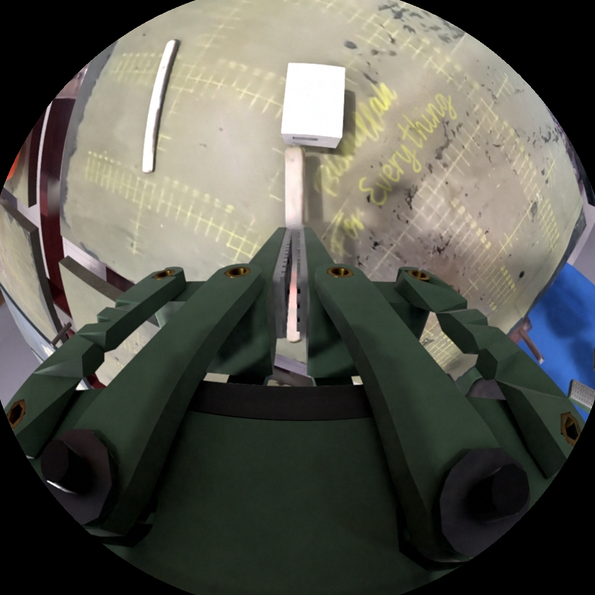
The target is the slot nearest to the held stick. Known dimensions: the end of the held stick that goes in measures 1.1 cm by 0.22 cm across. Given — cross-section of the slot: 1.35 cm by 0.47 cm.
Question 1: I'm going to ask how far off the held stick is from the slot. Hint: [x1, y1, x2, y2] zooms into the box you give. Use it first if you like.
[260, 110, 360, 210]
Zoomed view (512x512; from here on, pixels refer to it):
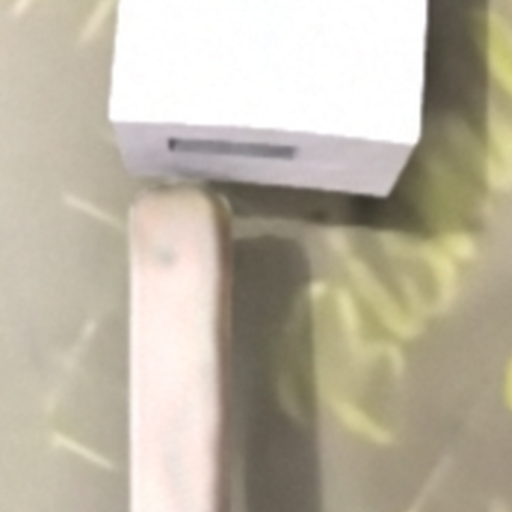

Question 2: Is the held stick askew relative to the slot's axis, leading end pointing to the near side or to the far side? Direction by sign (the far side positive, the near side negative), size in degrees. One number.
0.0

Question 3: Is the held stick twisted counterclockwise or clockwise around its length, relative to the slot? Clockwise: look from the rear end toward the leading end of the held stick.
Clockwise

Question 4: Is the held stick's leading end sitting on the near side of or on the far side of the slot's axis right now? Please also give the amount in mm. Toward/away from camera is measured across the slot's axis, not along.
7.9 mm to the far side

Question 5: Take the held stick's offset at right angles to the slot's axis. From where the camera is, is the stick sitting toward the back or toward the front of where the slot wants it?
back

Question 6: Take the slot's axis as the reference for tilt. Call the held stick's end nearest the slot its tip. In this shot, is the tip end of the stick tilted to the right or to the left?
It's tilted to the left.

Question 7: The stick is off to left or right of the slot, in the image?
Left

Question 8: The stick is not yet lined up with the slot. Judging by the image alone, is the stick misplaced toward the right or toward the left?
Toward the left

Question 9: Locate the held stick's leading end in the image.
(181, 184)

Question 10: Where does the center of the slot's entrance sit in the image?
(233, 148)

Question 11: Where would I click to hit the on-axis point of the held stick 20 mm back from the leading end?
(180, 354)

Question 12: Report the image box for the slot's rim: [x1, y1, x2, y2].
[166, 137, 301, 160]

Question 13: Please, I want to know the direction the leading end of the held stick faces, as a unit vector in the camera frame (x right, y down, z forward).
[0.00, -0.92, -0.40]

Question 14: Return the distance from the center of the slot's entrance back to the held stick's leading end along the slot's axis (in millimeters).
2.2

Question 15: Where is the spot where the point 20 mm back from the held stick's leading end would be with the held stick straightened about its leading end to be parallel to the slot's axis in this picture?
(168, 354)

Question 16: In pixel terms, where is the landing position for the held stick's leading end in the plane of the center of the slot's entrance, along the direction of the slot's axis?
(182, 166)

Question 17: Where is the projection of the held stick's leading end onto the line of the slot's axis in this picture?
(232, 167)

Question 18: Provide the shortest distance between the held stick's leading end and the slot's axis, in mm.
9.4
